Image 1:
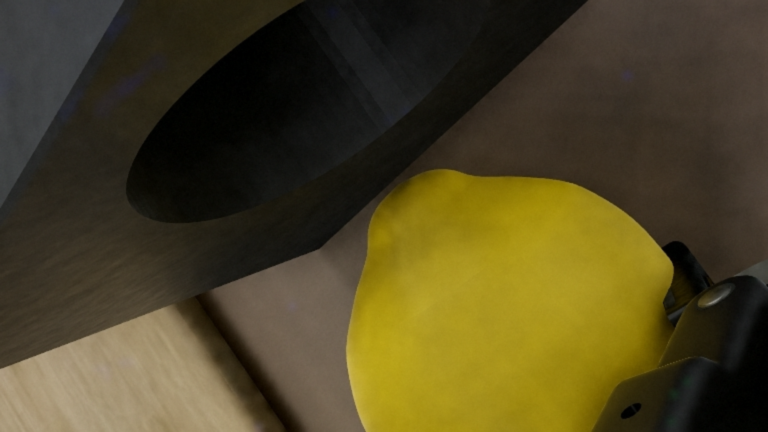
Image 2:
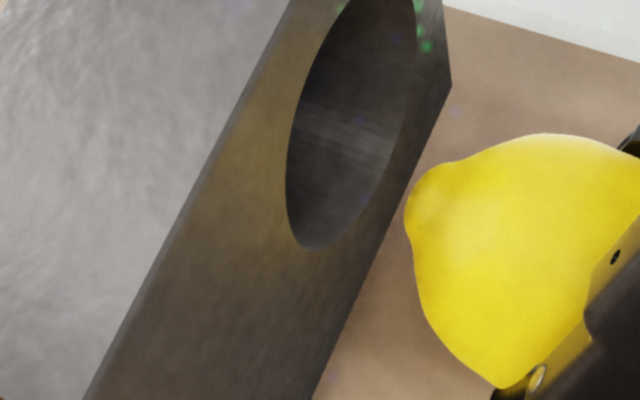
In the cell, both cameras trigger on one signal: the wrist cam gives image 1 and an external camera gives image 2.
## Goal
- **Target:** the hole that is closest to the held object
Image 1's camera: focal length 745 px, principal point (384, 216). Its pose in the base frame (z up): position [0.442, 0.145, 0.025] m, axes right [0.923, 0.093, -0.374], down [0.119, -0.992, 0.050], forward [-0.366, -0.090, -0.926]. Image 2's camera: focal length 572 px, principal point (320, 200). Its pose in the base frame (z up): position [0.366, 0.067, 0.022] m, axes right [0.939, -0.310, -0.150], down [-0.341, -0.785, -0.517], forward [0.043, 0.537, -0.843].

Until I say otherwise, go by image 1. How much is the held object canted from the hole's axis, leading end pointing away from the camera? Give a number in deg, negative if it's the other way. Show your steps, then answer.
If it were straight, the held object would be seen about 78° from end-on
It's seen about 92° from end-on
Its back end leans 92 - 78 = 14° away from the camera, so its leading end points toward the camera
So: -14
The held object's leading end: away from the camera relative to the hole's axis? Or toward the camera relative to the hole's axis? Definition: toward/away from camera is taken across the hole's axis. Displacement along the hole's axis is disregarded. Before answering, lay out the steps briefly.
Image 1: leading end at (399, 183), hole at (321, 108)
Image 2: leading end at (411, 189), hole at (359, 124)
Let g be the gap along the axis, d the offset away from image 1's camera, and s the offset to the right in image 1
s ≈ 3.4 mm
In image 1 it looks 19.0 mm out along the axis: 0.94 g + 0.34 d - 0.01 s = 19.0
In image 2 it looks 11.1 mm across the axis (down is positive): 0.79 d - 0.61 s = 11.1
Solving: g = 14.2 mm, d = 16.7 mm
So: away
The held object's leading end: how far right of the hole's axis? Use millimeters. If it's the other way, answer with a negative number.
3.4
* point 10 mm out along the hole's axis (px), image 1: (355, 157)
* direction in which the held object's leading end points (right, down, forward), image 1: [-0.57, -0.82, -0.06]
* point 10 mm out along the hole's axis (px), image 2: (397, 137)
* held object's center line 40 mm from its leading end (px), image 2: (557, 273)
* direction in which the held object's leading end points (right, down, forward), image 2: [-0.84, -0.51, 0.20]
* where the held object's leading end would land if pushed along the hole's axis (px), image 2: (361, 170)
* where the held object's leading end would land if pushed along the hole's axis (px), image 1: (356, 122)
